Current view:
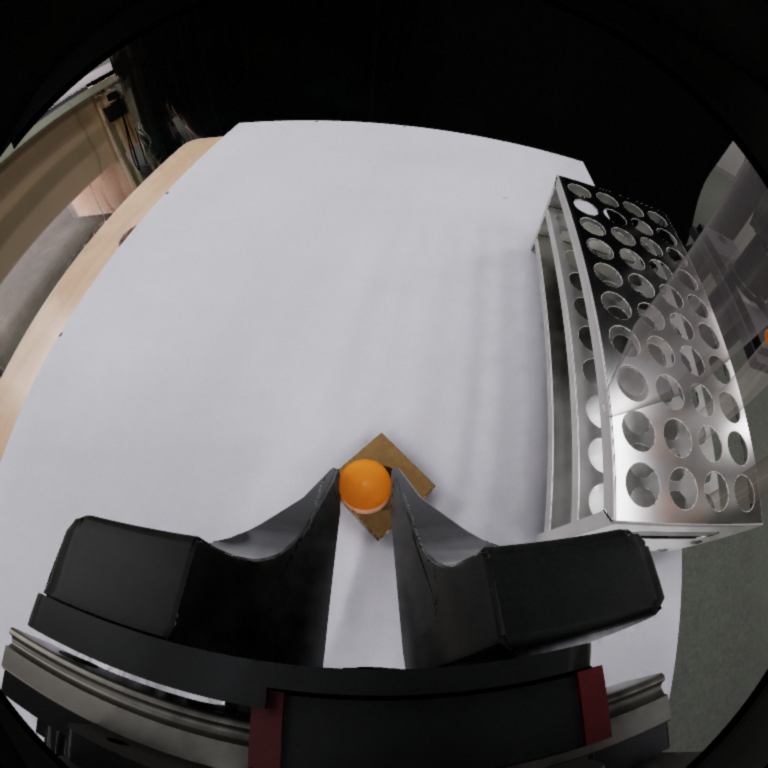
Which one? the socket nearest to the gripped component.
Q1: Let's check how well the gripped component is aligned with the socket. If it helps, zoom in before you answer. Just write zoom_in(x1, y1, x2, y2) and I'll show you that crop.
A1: zoom_in(290, 440, 440, 590)
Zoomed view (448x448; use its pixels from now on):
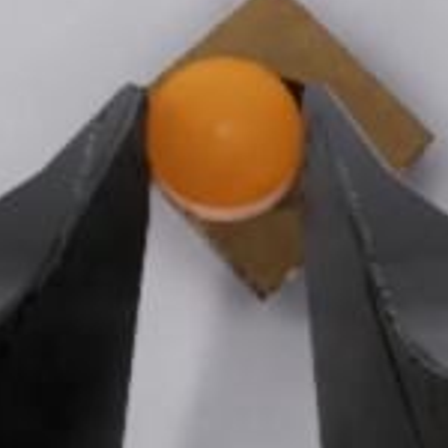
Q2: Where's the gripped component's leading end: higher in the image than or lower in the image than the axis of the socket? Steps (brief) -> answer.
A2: Lower end at [225, 147], socket at [273, 142]
Gap along the axis ≈ 27.3 mm
Pushed straight in, it lands at [228, 184]
Its miss has a component of 42.0 px down in the image
Scale that way ≈ 5.88 px/mm
Offset = 42.0 / 5.88 = 7.1 mm
So: lower
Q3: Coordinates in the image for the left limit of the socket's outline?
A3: [203, 141]
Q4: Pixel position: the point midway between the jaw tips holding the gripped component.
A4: [221, 75]
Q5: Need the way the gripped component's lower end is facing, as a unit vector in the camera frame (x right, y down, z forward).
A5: [-0.01, 0.47, 0.88]
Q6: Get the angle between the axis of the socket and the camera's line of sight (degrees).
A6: 13 degrees
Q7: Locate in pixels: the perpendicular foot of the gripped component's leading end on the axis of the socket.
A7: [278, 99]
